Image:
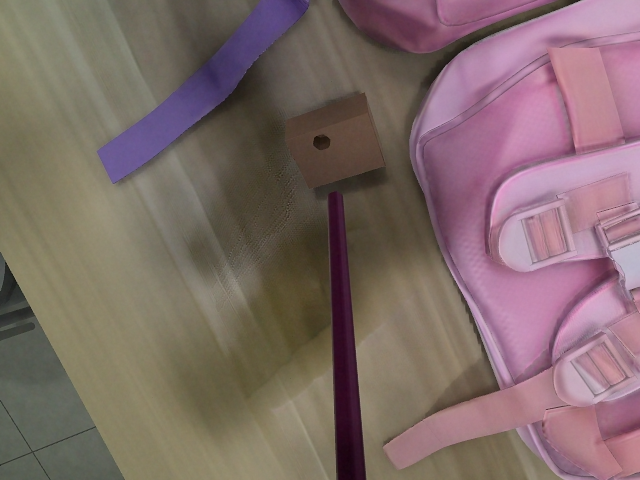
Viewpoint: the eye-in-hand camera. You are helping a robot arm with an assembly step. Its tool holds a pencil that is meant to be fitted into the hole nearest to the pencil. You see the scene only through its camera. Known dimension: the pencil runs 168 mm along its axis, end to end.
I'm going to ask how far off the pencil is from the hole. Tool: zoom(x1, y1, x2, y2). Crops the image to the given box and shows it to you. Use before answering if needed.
zoom(280, 110, 430, 260)
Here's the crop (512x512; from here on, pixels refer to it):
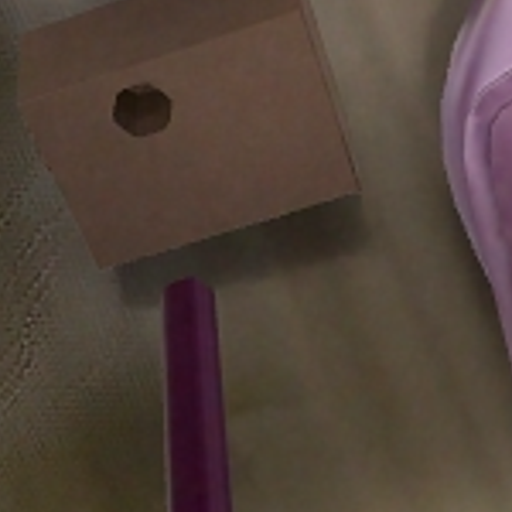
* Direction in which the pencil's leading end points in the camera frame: [-0.01, -0.65, 0.76]
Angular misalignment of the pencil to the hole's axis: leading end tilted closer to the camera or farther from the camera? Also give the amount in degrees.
4 degrees farther
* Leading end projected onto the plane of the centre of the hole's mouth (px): (178, 126)
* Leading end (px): (187, 298)
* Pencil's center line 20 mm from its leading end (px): (192, 384)
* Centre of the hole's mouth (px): (142, 110)
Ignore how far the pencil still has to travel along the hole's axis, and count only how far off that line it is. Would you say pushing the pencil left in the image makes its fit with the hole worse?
No
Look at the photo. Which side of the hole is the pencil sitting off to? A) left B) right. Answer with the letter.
B
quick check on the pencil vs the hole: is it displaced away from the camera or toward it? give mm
away from the camera, 3.4 mm
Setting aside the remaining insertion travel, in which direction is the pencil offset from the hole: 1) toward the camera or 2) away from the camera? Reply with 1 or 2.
2
